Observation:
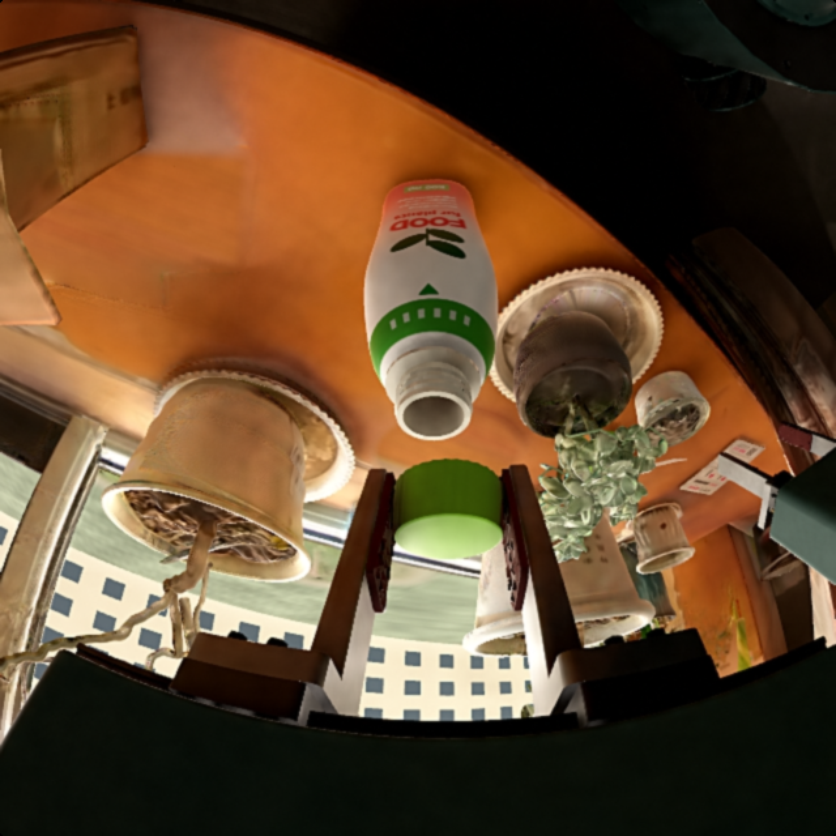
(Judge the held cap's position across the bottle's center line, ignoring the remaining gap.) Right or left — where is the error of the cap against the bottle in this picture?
Right

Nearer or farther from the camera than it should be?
farther

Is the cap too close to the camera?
No.

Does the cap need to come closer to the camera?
Yes.
